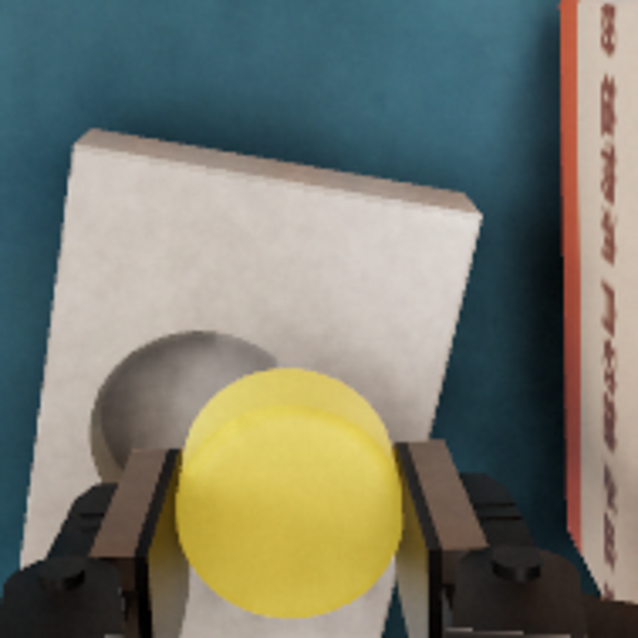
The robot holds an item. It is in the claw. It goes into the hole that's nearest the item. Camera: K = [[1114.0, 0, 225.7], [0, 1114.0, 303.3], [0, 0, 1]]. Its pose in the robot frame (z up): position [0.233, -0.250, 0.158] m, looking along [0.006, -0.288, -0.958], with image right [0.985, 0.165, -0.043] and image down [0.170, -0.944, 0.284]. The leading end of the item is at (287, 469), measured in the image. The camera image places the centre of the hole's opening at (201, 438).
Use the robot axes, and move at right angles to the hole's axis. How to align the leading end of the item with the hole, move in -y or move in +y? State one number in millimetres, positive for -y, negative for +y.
2.7

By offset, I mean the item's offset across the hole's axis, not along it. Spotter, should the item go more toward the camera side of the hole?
No

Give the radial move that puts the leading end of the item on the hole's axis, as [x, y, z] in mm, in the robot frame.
[-13.2, -2.7, 0.0]

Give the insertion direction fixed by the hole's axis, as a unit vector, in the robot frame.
[0.00, 0.00, -1.00]

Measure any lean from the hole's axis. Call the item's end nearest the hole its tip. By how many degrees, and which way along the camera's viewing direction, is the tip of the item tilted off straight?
3.3° away from the camera

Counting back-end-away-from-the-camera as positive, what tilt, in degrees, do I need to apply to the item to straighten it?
3.3 degrees

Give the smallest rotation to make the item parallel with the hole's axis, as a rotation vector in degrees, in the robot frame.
[3, 1, 0]

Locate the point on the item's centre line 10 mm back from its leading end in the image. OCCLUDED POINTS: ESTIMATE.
(288, 496)

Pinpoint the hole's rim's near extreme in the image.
(207, 331)

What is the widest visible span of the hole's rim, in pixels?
227 px

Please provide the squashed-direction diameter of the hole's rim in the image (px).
208 px

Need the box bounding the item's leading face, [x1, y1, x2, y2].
[183, 368, 392, 565]

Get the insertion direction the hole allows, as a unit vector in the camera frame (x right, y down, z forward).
[0.04, -0.28, 0.96]

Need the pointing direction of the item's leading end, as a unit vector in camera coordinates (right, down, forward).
[0.04, -0.23, 0.97]

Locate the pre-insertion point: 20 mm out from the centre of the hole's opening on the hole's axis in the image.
(192, 495)

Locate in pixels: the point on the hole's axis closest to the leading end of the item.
(196, 470)

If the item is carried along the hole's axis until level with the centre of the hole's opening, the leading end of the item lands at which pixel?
(286, 437)
